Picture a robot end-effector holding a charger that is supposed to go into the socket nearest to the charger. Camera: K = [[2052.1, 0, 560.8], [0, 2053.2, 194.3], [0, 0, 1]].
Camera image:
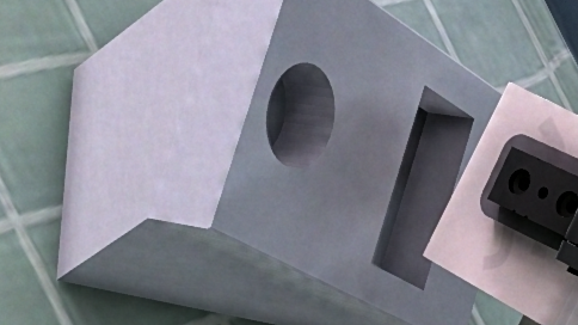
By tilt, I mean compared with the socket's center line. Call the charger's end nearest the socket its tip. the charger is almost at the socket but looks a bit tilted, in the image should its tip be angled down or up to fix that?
its tip should be angled down.
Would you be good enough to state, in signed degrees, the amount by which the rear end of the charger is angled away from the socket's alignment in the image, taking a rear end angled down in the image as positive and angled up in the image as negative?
+15°
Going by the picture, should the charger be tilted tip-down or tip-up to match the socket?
tip-down
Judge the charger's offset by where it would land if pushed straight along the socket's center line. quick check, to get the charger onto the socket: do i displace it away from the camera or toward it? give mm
away from the camera, 7.1 mm
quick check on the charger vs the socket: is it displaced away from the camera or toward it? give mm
toward the camera, 7.1 mm
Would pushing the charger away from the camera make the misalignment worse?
No
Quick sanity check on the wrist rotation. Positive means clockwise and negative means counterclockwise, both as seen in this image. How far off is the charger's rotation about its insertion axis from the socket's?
-4°
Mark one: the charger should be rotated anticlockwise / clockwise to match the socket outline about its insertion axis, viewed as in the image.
clockwise
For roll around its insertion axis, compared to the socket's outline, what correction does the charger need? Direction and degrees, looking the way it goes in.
Clockwise 4°
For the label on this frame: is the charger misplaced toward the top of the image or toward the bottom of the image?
Top
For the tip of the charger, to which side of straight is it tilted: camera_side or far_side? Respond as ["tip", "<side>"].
["tip", "far_side"]
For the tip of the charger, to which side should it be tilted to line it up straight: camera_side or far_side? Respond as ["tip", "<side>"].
["tip", "camera_side"]
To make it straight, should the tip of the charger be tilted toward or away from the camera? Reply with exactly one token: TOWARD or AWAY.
TOWARD
